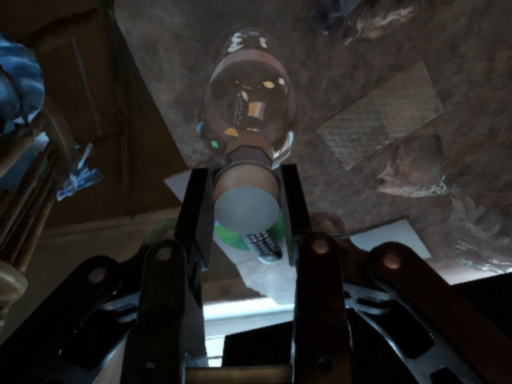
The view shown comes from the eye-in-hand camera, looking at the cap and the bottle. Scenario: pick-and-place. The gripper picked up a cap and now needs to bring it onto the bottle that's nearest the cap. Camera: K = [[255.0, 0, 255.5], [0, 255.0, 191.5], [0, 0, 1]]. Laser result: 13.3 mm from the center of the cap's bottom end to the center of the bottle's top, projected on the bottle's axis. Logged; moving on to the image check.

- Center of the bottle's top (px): (248, 166)
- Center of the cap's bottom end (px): (247, 188)
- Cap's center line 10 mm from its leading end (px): (247, 203)
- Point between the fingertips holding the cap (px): (247, 182)
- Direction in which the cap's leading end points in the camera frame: [0.00, -0.63, 0.78]
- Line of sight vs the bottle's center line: 35°
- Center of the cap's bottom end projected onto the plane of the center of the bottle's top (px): (248, 171)
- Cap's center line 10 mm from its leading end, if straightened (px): (247, 203)
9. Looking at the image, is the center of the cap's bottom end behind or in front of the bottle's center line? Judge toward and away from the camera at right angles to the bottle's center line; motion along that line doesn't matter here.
Behind
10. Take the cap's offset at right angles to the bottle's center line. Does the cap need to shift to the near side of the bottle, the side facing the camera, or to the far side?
near
